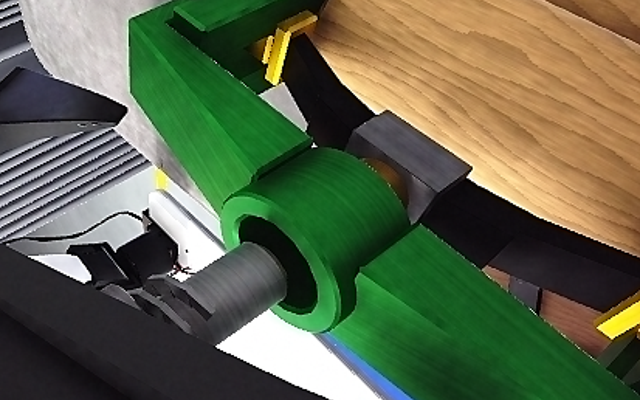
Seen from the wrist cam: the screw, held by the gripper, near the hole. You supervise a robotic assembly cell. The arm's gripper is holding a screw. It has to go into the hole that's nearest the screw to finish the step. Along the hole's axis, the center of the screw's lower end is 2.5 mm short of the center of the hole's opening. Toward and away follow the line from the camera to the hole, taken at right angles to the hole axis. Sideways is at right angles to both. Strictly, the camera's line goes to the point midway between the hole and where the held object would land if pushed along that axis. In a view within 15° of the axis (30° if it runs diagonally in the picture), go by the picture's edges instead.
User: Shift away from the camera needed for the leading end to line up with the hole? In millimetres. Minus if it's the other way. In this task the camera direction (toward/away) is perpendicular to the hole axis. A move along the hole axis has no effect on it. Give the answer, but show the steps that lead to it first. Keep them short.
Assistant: Leading end at (268, 266), hole at (272, 264)
Gap along the axis ≈ 2.5 mm
Pushed straight in, it lands at (278, 259)
Its miss has a component of 7.7 px closer to the camera
Scale that way ≈ 2.67 px/mm
Offset = 7.7 / 2.67 = 2.9 mm
Answer: 2.9

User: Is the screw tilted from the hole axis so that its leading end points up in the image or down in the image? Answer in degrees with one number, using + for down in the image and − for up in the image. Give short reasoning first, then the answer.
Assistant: Leading end at (268, 266)
10 mm back along its center line: (225, 295)
If it were straight, that would be at (226, 295)
The difference has a component of 0.7 px up in the image
At about 5.97 px/mm, that's 0.7 / 5.97 = 0.1 mm
Its back end leans asin(0.1 / 10) = 1° that way, so its leading end points down in the image
Answer: 1
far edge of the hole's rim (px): (252, 278)
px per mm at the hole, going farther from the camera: 2.6
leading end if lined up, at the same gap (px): (262, 271)
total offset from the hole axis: 2.9 mm
